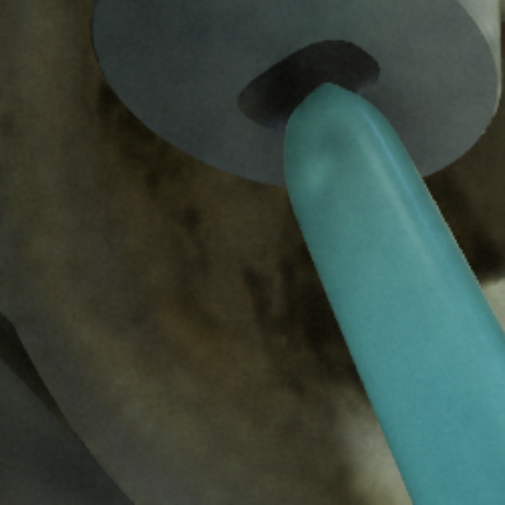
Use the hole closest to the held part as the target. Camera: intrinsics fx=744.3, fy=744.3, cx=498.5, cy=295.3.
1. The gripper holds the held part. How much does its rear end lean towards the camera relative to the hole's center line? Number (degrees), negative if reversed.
9

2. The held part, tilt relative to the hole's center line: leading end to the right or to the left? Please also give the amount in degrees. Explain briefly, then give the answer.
Leading end at (311, 103)
30 mm back along its center line: (410, 313)
If it were straight, that would be at (287, 344)
The difference has a component of 116.8 px to the right
At about 10.11 px/mm, that's 116.8 / 10.11 = 11.6 mm
Its rear end leans asin(11.6 / 30) = 23° that way, so its leading end points to the left
Answer: left, 23°

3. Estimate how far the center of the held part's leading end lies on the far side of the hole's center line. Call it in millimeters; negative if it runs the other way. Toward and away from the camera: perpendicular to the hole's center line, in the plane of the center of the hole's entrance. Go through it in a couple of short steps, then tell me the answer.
Leading end at (311, 103), hole at (307, 89)
Gap along the axis ≈ 2.4 mm
Pushed straight in, it lands at (313, 87)
Its miss has a component of 2.8 px nearer to the camera
Scale that way ≈ 5.47 px/mm
Offset = 2.8 / 5.47 = 0.5 mm
Answer: -0.5

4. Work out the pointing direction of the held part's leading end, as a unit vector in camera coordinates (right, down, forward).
[-0.43, -0.81, 0.40]

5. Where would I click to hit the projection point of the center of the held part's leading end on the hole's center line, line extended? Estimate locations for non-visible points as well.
(305, 105)
